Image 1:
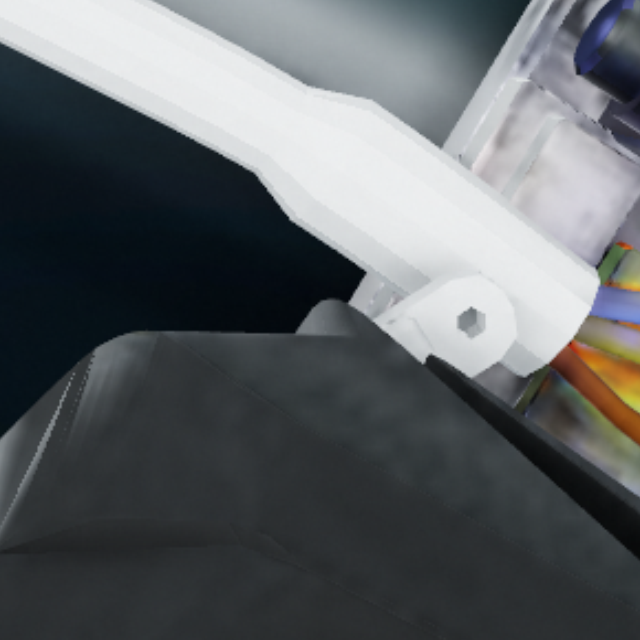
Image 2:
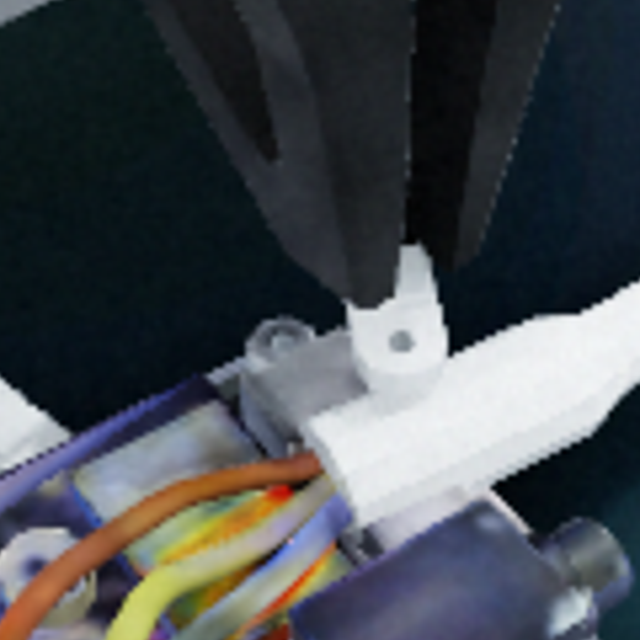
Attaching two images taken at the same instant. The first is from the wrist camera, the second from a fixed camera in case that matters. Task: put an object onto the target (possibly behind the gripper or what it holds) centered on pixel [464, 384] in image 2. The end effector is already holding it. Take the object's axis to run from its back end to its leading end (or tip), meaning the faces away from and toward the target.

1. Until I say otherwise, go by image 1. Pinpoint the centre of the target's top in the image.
(447, 245)

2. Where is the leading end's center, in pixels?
(391, 361)

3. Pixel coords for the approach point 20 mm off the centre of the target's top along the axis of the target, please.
(503, 296)

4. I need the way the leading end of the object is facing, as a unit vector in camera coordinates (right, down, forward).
[-0.15, -0.22, 0.97]

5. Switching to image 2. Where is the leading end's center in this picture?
(388, 302)

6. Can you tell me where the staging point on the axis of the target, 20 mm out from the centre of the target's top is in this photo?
(475, 226)

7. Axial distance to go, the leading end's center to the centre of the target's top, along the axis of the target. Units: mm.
1.6 mm

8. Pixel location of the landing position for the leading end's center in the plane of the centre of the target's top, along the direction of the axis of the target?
(388, 314)

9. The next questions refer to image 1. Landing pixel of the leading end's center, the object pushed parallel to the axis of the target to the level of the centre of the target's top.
(388, 356)

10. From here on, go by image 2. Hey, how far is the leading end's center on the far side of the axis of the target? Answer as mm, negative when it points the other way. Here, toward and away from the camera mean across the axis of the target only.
7.8

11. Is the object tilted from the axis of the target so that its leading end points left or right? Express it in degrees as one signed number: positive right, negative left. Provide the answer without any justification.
-1

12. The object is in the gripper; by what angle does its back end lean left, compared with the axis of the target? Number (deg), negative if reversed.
-1

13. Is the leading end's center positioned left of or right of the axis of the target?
Left

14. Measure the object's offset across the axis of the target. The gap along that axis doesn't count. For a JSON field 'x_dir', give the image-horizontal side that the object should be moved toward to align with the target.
right

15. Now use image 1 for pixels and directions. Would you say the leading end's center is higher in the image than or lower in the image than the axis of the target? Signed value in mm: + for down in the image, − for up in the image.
9.3

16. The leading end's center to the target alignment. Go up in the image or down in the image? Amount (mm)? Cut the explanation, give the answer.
Up, 9.3 mm
